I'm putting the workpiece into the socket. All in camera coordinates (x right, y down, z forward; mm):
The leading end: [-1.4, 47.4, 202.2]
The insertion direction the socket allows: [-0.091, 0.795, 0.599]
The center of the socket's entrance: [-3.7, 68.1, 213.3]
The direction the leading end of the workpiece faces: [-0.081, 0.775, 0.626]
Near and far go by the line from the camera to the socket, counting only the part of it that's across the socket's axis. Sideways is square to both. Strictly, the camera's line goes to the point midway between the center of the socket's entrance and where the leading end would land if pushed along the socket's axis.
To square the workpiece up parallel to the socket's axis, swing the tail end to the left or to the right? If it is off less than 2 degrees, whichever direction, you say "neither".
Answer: neither

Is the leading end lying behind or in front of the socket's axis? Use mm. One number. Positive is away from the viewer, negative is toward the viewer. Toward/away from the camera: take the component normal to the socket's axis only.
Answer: 3.6

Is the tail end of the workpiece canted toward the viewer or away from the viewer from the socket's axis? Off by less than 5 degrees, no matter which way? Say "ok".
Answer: ok
